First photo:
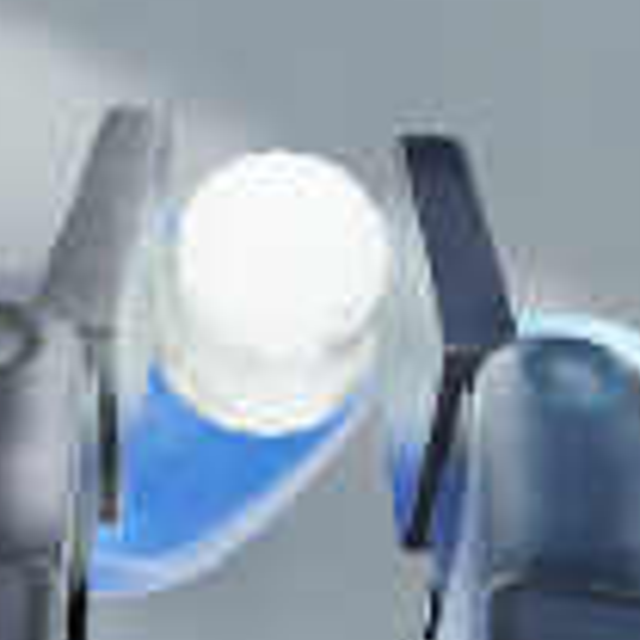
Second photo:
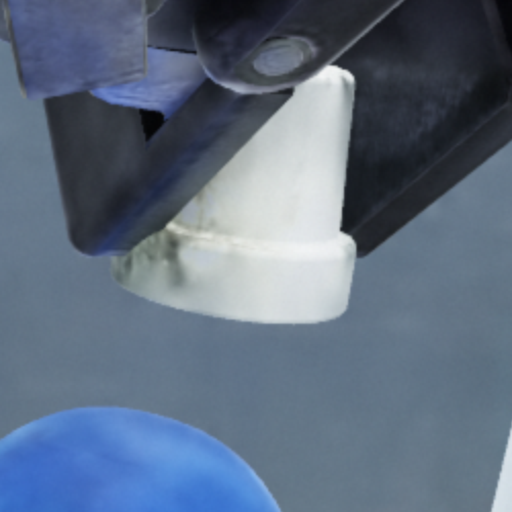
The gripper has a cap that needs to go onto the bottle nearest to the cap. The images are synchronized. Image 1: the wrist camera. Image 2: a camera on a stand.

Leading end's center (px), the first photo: (266, 319)
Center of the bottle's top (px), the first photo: (164, 365)
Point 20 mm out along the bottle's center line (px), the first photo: (161, 334)
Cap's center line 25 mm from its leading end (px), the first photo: (283, 251)
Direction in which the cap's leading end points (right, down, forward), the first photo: [-0.08, 0.22, 0.97]
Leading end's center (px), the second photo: (227, 290)
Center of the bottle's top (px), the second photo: (127, 426)
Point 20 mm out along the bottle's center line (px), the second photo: (163, 239)
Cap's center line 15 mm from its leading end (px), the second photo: (249, 152)
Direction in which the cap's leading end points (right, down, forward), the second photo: [-0.15, 0.98, 0.16]
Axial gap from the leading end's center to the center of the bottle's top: 13.7 mm
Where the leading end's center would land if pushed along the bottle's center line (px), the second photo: (203, 411)
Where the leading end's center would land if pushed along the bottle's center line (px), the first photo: (258, 342)

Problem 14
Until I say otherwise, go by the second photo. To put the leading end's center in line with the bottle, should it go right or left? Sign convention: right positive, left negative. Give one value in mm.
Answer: -7.5

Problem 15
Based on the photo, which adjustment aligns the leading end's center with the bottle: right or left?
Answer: Left

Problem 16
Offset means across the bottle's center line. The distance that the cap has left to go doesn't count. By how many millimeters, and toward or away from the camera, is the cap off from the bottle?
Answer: 9.0 mm away from the camera.

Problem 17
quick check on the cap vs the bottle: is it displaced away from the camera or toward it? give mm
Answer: away from the camera, 9.0 mm

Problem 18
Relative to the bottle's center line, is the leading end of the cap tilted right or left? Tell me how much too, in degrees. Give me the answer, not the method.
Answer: Right, 2°

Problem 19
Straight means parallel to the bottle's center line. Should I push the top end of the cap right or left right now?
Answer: Right

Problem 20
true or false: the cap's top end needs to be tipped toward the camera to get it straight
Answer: true
